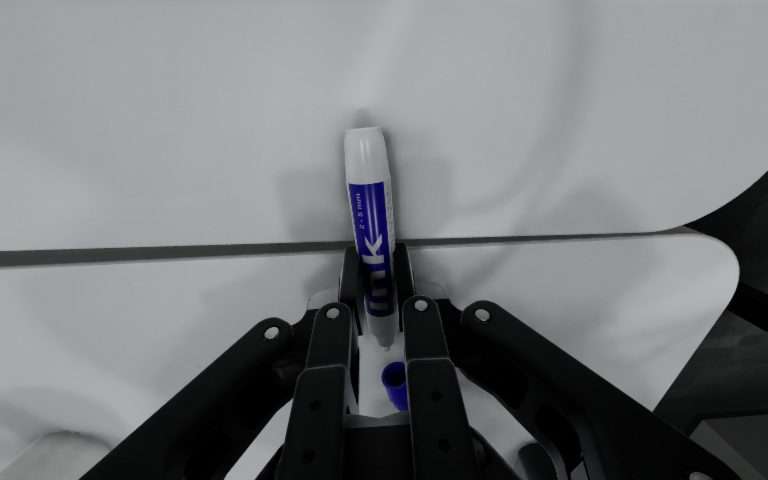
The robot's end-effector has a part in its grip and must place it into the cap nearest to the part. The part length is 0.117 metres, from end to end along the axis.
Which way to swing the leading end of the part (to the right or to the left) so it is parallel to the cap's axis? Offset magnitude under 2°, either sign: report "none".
right
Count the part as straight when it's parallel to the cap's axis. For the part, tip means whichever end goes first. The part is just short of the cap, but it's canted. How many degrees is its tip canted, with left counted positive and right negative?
+9°
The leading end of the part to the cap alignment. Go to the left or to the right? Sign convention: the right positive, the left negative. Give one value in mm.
0.2
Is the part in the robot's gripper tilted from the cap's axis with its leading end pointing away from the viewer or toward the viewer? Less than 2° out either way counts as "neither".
away
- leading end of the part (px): [386, 348]
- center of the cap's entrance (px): [395, 374]
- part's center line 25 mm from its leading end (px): [383, 315]
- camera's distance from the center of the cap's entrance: 17.9 cm
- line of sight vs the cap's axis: 37°
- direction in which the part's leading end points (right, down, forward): [0.08, 0.89, 0.45]
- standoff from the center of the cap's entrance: 23.7 mm
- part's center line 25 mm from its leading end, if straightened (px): [376, 316]
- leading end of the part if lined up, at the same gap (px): [387, 348]
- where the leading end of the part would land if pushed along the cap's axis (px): [395, 375]
